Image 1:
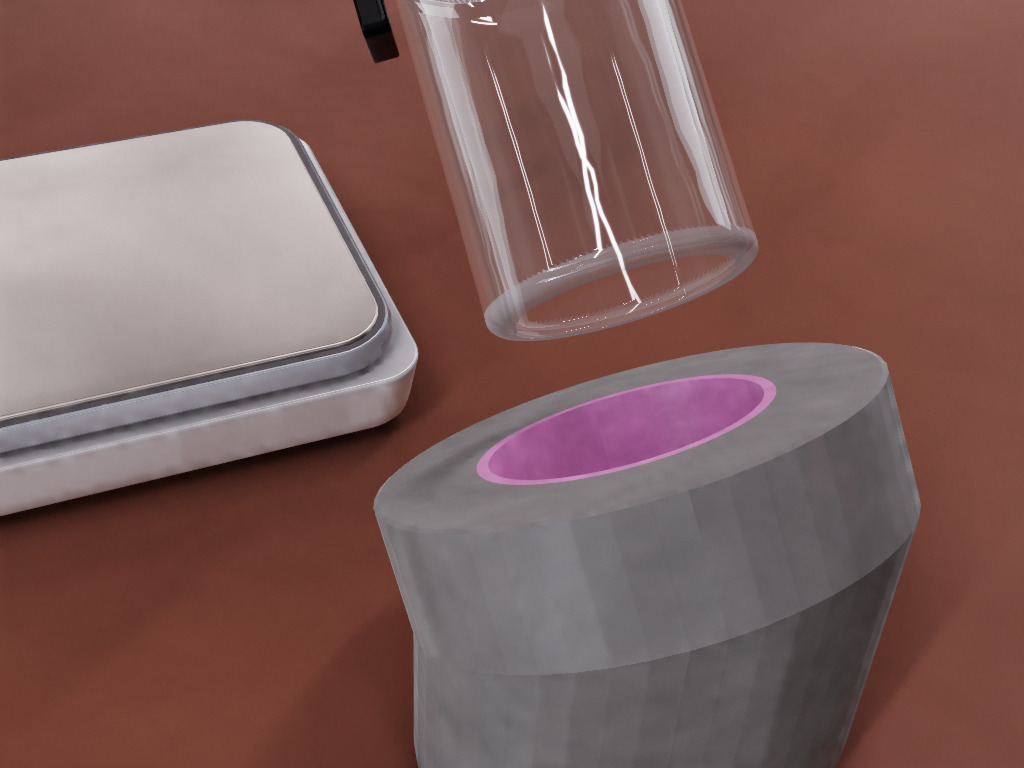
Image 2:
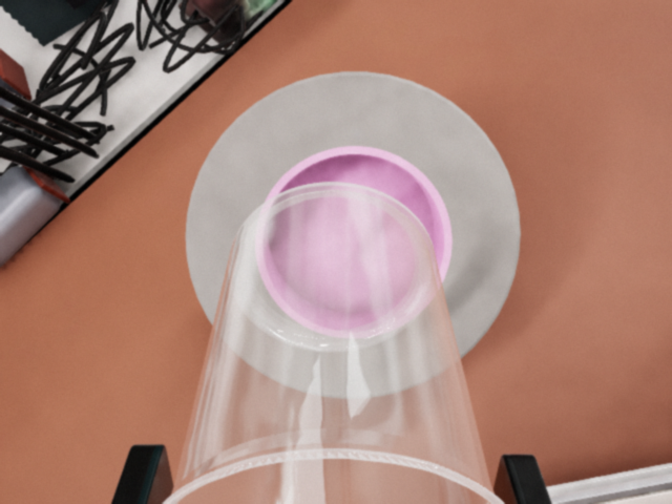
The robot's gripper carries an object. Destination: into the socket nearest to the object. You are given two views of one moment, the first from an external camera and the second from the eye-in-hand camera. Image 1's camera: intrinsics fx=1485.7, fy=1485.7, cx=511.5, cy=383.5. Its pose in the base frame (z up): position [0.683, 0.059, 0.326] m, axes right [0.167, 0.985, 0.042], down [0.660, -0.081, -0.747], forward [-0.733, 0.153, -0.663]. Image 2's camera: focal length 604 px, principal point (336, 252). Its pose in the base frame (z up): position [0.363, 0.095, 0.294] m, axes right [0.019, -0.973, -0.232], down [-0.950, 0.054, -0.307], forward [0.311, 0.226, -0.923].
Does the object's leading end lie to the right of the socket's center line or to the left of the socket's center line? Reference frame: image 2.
left
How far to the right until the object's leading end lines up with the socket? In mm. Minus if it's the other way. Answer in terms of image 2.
+8.4
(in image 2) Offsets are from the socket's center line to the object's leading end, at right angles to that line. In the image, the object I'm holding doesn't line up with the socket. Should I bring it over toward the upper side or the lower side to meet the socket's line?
upper
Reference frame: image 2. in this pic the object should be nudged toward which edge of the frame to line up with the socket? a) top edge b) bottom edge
a
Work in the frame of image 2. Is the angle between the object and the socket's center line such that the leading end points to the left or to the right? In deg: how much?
1 degree right
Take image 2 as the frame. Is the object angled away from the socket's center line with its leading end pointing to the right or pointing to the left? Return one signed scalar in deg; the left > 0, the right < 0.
-1
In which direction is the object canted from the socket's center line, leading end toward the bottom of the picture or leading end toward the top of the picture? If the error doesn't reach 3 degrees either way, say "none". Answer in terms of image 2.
up
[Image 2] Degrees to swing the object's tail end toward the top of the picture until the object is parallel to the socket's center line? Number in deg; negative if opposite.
+21
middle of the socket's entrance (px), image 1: (624, 426)
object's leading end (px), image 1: (625, 297)
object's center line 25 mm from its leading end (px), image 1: (595, 199)
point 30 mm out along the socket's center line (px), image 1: (590, 306)
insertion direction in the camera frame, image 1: [0.28, 0.94, 0.20]
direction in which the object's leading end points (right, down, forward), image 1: [0.27, 0.95, -0.18]
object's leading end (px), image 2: (332, 268)
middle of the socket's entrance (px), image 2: (353, 246)
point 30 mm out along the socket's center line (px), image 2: (358, 266)
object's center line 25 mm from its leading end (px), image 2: (332, 319)
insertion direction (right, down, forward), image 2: [-0.02, -0.23, 0.97]
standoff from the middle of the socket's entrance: 29.5 mm
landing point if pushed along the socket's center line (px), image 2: (331, 247)
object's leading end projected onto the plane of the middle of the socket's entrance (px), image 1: (657, 415)
